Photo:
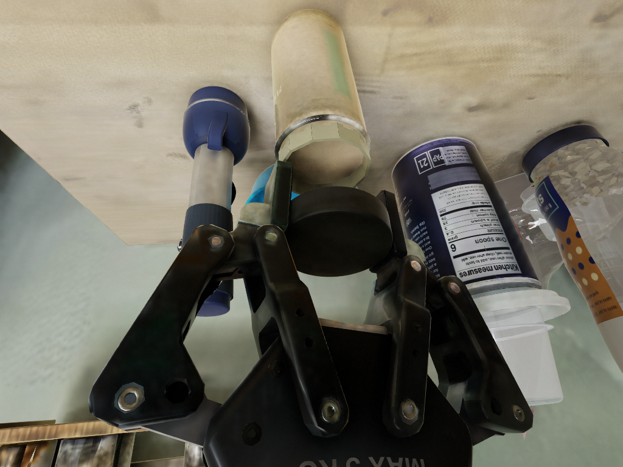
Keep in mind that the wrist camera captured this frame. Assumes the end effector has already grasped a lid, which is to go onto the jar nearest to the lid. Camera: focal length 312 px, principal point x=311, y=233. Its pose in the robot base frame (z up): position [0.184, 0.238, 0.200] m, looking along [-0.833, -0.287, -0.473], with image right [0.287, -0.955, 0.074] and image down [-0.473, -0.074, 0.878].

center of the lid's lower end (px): x=332, y=225
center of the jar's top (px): x=324, y=171
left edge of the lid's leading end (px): x=278, y=230
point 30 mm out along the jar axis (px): x=331, y=225
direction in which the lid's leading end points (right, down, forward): [-0.01, -0.79, 0.62]
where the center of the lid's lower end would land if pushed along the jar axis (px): x=326, y=177
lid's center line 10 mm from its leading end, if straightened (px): x=335, y=245
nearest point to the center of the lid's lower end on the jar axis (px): x=330, y=220
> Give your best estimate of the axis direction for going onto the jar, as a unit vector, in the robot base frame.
[0.00, 0.00, -1.00]
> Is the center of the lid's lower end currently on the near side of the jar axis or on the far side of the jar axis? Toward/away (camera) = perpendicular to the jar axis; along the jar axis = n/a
far side
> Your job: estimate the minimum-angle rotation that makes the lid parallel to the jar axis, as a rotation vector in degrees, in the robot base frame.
[6, -8, 0]
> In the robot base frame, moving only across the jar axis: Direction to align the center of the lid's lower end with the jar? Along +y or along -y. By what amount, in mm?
+y, 2.6 mm
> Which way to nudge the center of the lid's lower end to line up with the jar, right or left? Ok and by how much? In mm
left, 0.7 mm
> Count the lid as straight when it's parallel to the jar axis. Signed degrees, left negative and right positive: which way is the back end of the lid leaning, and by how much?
-2°
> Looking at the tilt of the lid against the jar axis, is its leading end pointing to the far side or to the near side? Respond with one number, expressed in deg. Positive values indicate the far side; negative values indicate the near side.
10
